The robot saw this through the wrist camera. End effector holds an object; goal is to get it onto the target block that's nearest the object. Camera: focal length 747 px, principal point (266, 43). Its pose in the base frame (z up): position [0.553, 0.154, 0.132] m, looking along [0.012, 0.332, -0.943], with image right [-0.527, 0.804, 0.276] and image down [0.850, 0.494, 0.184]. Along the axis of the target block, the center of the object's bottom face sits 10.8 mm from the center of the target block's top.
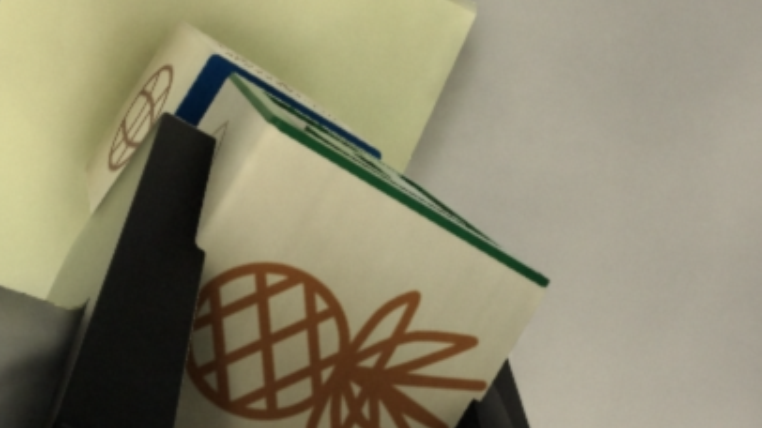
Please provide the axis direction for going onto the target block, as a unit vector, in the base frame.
[0.00, 0.00, -1.00]
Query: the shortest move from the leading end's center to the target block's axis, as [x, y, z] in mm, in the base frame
[-0.4, -0.4, 0.0]
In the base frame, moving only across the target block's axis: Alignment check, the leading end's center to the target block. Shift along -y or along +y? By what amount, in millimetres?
0 mm
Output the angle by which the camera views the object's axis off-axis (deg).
21.6
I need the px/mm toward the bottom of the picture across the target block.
6.9
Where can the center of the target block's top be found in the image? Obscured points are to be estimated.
(246, 197)
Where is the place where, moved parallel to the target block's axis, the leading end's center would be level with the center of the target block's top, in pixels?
(247, 200)
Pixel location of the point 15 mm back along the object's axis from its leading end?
(294, 284)
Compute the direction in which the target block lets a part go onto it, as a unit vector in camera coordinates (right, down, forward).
[-0.28, -0.18, 0.94]
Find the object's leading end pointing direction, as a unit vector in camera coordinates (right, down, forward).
[-0.16, -0.09, 0.98]
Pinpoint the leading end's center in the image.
(269, 234)
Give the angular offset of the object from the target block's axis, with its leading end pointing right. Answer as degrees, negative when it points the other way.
+6.5
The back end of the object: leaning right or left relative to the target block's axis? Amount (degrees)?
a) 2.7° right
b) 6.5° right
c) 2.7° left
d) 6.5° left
d
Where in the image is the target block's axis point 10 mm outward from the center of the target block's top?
(267, 227)
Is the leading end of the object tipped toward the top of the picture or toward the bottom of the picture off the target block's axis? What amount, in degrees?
5.9° down
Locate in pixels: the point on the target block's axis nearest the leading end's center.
(268, 230)
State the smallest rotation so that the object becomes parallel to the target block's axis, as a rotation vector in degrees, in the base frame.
[-9, 1, 0]
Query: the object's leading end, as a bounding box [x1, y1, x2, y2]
[100, 70, 428, 390]
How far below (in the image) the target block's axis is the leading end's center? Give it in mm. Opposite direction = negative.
+1
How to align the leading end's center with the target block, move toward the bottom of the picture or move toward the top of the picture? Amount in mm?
1 mm up
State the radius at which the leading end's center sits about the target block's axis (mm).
1
